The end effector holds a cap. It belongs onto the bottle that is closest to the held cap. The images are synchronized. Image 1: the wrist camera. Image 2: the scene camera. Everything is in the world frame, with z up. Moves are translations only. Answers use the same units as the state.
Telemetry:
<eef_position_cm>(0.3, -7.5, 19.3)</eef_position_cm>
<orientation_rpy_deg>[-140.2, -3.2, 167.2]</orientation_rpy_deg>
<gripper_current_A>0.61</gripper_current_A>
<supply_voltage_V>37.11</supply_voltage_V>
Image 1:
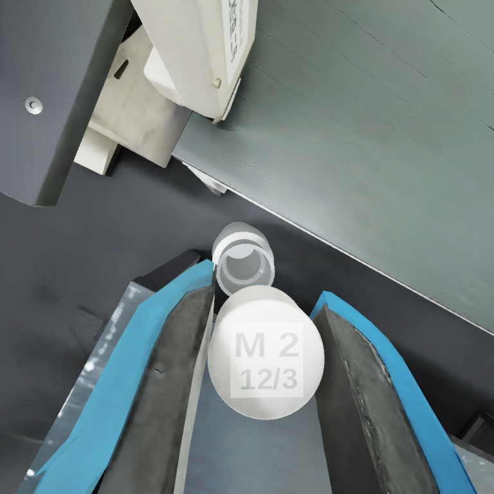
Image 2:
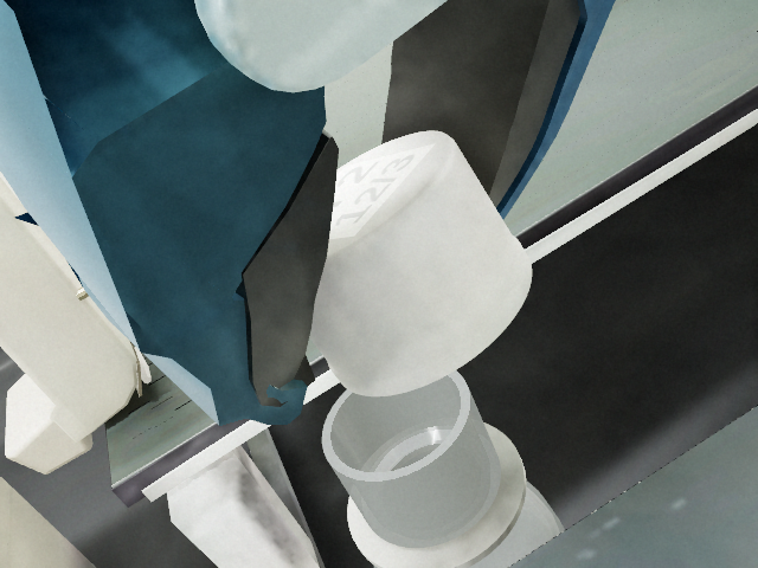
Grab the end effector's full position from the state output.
(0.3, -7.5, 19.3)
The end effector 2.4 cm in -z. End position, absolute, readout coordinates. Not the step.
(0.3, -7.5, 16.9)
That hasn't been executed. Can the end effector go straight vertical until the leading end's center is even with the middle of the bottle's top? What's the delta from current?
(0.0, 0.0, -3.0)
